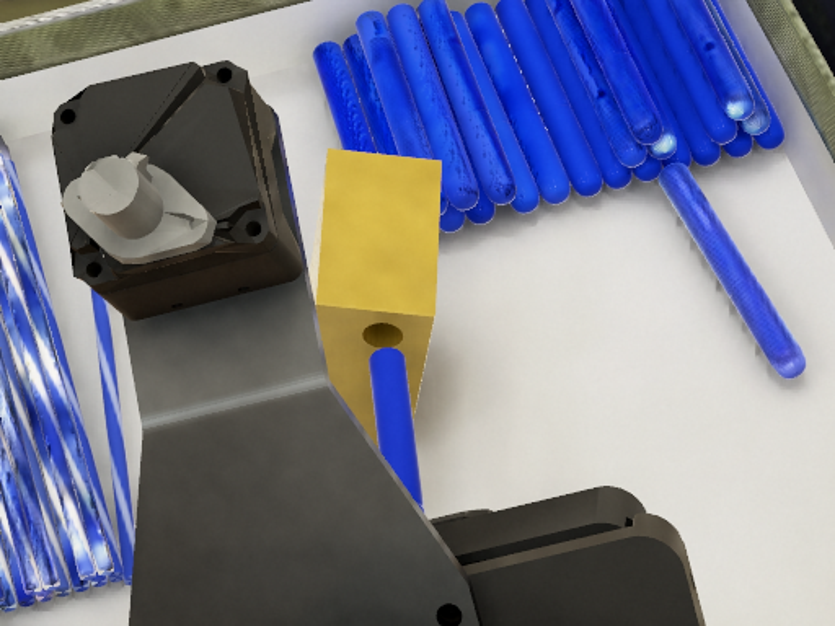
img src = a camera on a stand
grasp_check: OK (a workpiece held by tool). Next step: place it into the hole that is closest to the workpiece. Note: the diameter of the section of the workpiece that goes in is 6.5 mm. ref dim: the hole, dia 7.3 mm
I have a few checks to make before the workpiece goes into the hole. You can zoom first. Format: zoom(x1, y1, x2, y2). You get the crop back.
zoom(240, 300, 480, 540)
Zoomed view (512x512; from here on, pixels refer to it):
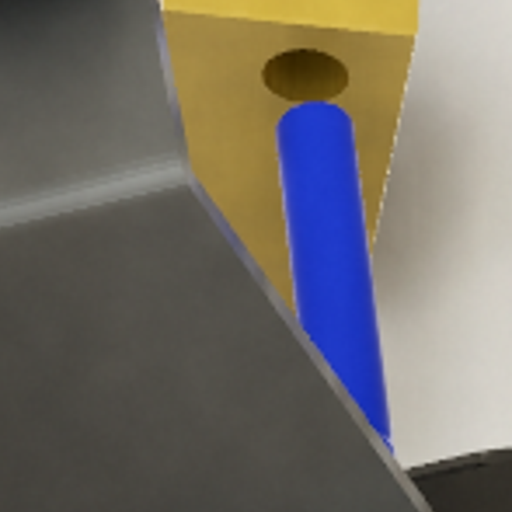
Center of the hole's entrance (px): [305, 76]
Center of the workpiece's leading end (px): [313, 124]
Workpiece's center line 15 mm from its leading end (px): [330, 265]
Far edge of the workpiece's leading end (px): [312, 149]
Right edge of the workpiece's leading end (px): [352, 122]
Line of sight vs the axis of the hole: 52°
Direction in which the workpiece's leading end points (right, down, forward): [-0.10, -0.76, 0.64]
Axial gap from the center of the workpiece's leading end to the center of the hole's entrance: 6.2 mm
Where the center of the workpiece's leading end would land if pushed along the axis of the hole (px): [316, 66]
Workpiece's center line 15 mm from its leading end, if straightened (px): [306, 269]

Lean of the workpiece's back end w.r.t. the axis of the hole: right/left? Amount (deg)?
8° right

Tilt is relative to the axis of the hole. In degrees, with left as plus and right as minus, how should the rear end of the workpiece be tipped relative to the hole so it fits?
+8°

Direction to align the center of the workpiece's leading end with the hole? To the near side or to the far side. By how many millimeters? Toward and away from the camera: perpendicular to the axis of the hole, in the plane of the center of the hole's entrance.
1.3 mm to the far side
